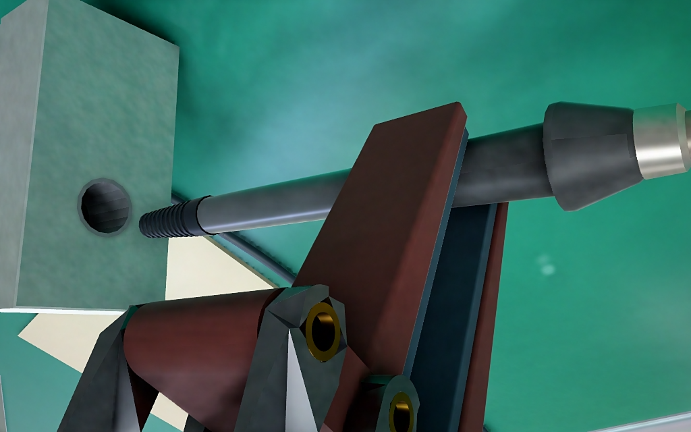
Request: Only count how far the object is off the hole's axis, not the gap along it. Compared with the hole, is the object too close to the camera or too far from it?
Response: Too far

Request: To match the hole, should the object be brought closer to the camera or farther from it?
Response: Closer

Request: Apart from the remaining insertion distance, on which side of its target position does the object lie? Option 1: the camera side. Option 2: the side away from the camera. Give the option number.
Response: 2

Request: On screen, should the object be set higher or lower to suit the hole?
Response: higher

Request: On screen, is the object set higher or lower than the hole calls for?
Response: lower
